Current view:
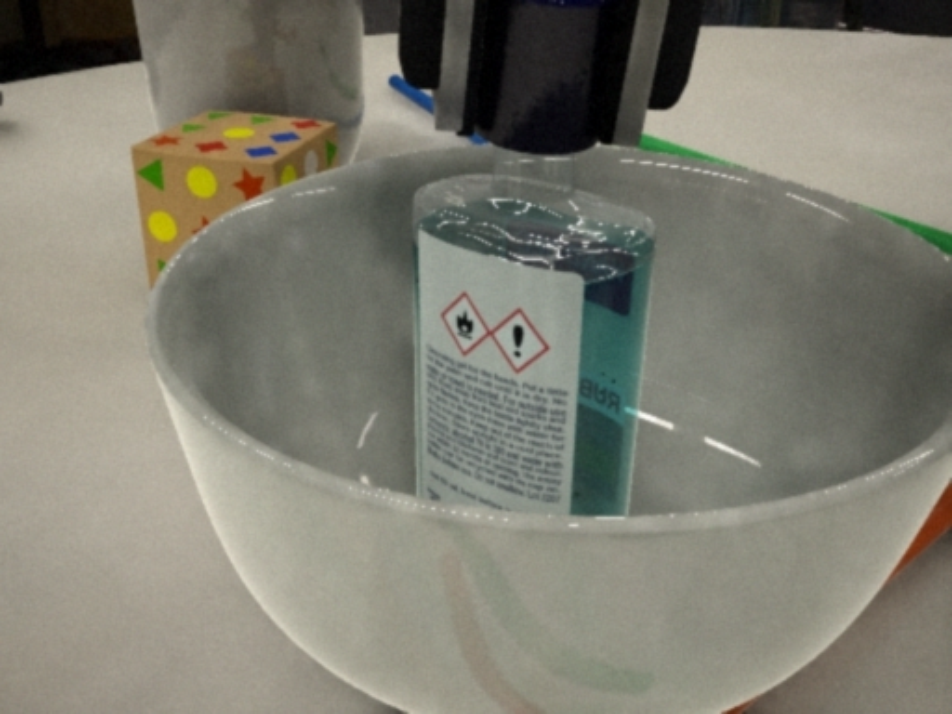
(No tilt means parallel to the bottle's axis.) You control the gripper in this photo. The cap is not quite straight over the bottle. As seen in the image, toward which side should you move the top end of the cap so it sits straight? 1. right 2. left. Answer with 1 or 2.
2
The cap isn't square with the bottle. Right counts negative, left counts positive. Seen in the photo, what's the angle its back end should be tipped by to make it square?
4°
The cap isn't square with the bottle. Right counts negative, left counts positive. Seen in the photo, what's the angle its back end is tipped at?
-4°
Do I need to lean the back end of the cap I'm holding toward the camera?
No.
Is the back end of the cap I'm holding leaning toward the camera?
Yes.
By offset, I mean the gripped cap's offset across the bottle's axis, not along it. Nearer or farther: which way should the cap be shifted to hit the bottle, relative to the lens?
Farther
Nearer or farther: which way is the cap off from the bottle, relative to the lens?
Nearer
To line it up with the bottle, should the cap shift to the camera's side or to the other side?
the other side
